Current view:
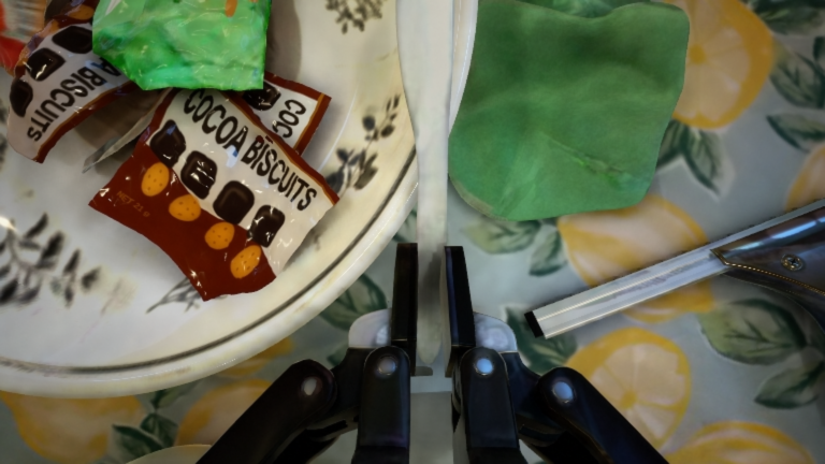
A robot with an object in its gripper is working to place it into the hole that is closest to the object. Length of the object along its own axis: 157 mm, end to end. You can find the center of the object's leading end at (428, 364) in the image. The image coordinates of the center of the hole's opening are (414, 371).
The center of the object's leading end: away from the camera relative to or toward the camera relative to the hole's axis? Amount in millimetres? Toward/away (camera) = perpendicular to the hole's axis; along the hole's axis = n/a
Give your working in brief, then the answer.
Leading end at (428, 364), hole at (414, 371)
Gap along the axis ≈ 0.3 mm
Pushed straight in, it lands at (428, 364)
Its miss has a component of 5.2 px away from the camera
Scale that way ≈ 2.05 px/mm
Offset = 5.2 / 2.05 = 2.5 mm
=> Away, 2.5 mm
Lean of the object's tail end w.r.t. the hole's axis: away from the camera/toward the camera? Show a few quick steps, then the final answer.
If it were straight, the object would be seen about 39° from end-on
It's seen about 48° from end-on
Its tail end leans 48 - 39 = 9° away from the camera, so its leading end points toward the camera
=> Away
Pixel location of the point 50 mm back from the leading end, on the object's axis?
(429, 253)
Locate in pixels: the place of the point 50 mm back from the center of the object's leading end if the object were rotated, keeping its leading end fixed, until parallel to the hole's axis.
(419, 266)
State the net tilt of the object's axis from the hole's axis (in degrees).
10 degrees
